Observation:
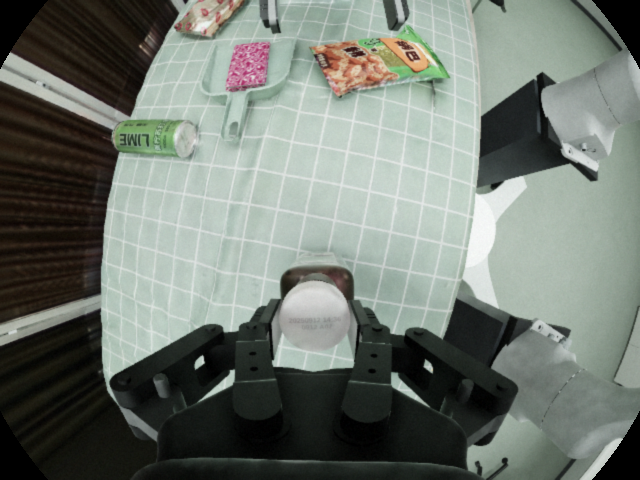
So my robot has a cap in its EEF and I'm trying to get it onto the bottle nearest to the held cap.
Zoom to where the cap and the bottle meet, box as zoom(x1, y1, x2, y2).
zoom(270, 270, 370, 370)
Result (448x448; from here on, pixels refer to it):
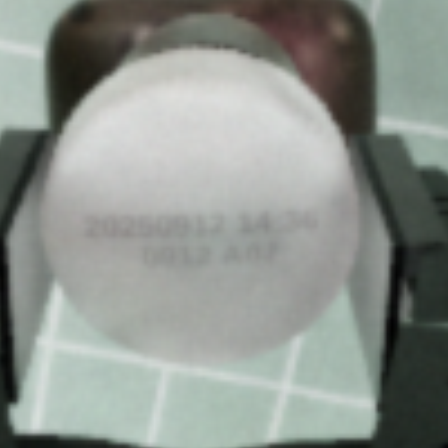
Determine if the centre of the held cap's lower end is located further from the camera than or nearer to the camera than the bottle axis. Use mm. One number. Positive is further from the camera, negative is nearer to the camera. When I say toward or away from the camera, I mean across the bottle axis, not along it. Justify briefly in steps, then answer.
Leading end at [201, 189], bottle at [203, 150]
Gap along the axis ≈ 17.4 mm
Pushed straight on, it lands at [205, 152]
Its miss has a component of 1.8 px further from the camera
Scale that way ≈ 6.16 px/mm
Offset = 1.8 / 6.16 = 0.3 mm
Final answer: +0.3
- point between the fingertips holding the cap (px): [201, 213]
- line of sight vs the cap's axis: 23 degrees
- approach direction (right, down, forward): [0.02, -0.04, 1.00]
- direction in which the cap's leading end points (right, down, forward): [-0.01, -0.11, 0.99]
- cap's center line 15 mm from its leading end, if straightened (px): [196, 226]
